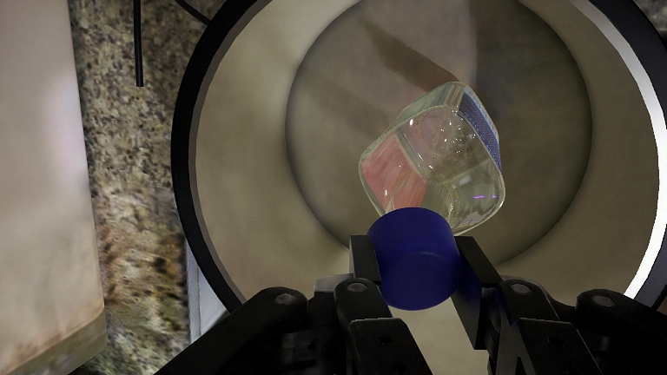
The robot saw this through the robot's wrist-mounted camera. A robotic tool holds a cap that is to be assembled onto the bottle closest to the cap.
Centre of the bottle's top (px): [416, 216]
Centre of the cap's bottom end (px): [408, 242]
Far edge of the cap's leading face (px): [394, 275]
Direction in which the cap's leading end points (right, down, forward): [-0.02, -0.53, 0.85]
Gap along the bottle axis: 25.7 mm
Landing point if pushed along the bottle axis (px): [417, 216]
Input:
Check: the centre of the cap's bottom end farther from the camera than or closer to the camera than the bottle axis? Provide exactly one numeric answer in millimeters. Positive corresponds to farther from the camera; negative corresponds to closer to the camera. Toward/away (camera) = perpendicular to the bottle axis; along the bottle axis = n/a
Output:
-0.2
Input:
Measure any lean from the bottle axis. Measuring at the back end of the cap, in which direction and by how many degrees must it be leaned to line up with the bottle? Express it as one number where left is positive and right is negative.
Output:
+20°
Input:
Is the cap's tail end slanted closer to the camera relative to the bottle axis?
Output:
No
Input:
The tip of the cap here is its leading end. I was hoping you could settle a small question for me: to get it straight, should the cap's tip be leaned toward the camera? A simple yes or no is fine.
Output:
No
